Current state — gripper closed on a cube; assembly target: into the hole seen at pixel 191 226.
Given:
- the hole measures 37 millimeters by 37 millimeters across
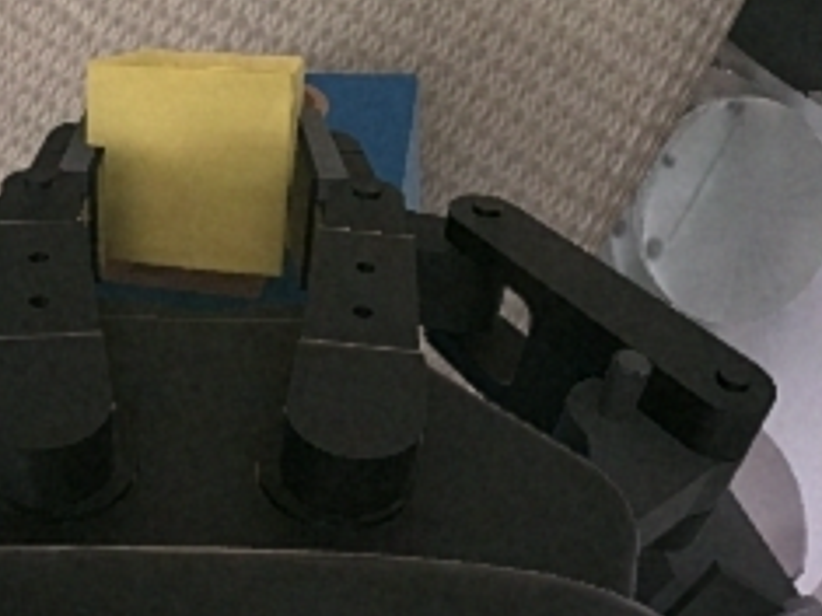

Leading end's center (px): (199, 238)
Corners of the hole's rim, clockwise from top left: (147, 179), (285, 187), (246, 285), (87, 267)
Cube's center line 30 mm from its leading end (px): (205, 90)
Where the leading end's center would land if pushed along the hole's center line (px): (207, 283)
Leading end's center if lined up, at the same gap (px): (183, 183)
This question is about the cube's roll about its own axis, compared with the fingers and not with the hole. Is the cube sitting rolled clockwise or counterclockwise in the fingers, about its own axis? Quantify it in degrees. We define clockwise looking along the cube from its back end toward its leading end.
Clockwise, 10°
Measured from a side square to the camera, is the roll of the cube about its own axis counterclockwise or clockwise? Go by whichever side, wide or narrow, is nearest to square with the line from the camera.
Clockwise
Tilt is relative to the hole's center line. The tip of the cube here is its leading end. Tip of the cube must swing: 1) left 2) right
2
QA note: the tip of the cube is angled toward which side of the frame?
Left
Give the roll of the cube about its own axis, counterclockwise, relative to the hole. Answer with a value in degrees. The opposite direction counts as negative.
9
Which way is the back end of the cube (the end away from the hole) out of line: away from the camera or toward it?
Away from the camera
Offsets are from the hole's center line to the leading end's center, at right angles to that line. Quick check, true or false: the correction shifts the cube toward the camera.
False
